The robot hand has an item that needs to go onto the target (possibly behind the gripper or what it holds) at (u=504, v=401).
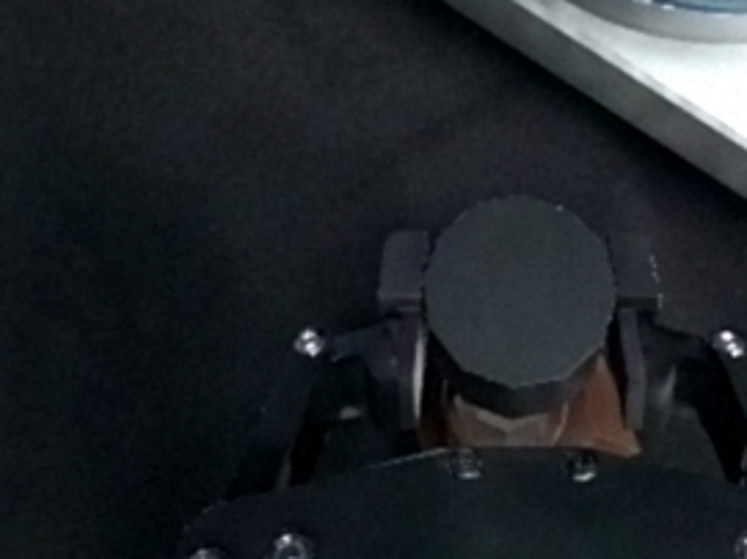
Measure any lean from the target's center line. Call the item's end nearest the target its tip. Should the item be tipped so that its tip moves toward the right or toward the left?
Its tip should move toward the right.
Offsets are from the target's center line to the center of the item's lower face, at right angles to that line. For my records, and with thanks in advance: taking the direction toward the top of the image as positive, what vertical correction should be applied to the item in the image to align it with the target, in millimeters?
-15.1 mm
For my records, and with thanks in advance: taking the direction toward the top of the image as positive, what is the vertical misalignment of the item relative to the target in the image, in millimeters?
+15.1 mm
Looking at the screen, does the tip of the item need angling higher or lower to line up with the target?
Higher
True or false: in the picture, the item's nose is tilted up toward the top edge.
False
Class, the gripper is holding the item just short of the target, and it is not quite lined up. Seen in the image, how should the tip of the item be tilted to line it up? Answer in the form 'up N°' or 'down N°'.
up 20.5°
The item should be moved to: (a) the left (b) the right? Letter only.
a
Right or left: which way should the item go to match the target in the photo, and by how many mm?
Left, 2.8 mm
